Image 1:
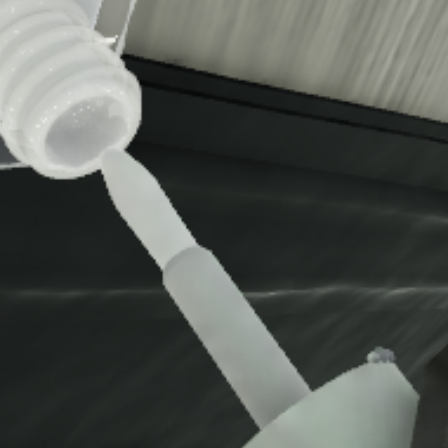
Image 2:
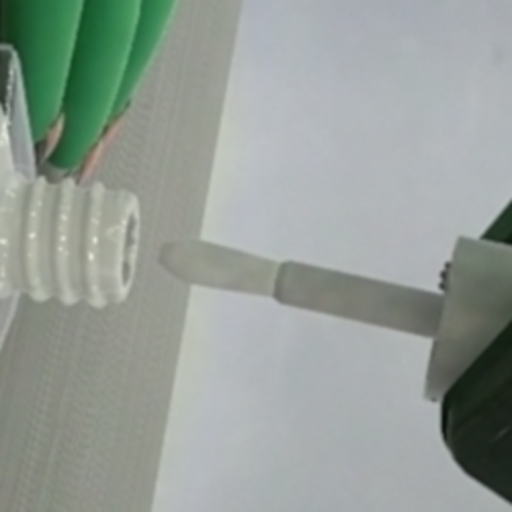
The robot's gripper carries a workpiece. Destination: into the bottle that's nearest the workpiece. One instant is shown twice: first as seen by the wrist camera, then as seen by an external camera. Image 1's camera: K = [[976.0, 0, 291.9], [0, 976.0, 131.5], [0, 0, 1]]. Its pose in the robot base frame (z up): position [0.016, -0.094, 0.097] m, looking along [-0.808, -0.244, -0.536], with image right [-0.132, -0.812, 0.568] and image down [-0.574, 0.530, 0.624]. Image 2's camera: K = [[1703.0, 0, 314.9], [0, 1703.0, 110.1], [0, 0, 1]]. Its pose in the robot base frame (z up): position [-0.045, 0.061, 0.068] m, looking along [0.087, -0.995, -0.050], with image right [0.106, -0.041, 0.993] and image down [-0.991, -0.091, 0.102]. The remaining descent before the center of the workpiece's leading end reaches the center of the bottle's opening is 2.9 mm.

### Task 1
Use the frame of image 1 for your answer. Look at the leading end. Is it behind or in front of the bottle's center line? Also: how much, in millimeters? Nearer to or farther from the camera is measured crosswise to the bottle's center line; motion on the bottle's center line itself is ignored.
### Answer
Behind, 0.3 mm

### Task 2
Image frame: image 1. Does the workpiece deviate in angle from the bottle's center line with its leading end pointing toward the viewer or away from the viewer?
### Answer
Toward

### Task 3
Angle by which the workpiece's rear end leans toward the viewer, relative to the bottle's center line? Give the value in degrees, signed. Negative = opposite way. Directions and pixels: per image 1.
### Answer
-6.4
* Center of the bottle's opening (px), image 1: [87, 133]
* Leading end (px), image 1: [109, 155]
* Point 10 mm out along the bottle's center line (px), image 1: [147, 215]
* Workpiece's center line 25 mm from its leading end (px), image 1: [284, 408]
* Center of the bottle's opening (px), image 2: [130, 248]
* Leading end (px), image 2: [160, 253]
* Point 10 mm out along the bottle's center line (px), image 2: [234, 259]
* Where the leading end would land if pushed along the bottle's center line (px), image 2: [130, 250]
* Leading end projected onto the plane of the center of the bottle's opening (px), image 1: [92, 132]

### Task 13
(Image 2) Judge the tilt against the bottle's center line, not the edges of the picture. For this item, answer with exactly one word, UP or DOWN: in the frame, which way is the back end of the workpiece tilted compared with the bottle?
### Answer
DOWN

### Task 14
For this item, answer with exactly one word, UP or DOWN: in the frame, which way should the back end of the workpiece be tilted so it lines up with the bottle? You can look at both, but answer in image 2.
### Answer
UP

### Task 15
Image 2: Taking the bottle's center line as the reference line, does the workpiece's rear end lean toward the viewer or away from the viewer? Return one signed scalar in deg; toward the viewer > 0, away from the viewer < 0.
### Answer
0.7
